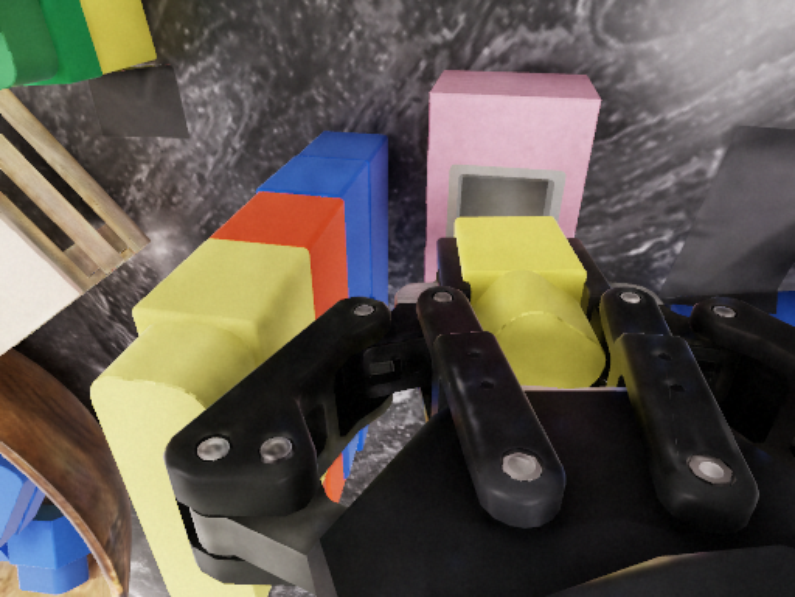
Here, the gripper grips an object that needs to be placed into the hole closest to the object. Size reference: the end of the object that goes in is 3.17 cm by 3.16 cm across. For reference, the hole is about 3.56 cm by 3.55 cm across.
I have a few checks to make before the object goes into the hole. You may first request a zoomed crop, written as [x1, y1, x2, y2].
[330, 100, 660, 430]
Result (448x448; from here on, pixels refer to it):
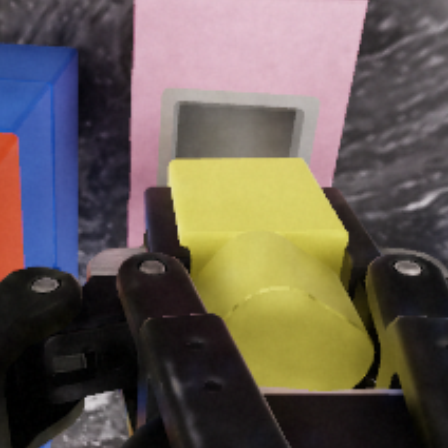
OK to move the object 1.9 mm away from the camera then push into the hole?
Not yet. Swing the object's tail end 9 degrees left, pivoting on its leading end. Then make that move, and guide it straight in.
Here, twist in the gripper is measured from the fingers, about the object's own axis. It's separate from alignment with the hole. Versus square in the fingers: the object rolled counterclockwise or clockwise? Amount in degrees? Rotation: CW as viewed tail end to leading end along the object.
Counterclockwise, 1 degree
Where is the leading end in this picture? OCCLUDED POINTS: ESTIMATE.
(232, 218)
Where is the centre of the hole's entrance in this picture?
(232, 163)
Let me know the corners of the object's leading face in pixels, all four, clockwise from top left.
(168, 159), (305, 157), (290, 274), (165, 274)
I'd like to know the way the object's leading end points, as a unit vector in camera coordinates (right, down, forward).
[0.03, -0.50, 0.86]
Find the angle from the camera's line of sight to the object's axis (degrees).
28 degrees
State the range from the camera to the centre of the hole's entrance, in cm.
21.5 cm
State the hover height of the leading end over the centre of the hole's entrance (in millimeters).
37.3 mm
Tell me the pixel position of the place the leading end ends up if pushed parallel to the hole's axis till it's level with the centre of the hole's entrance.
(235, 157)
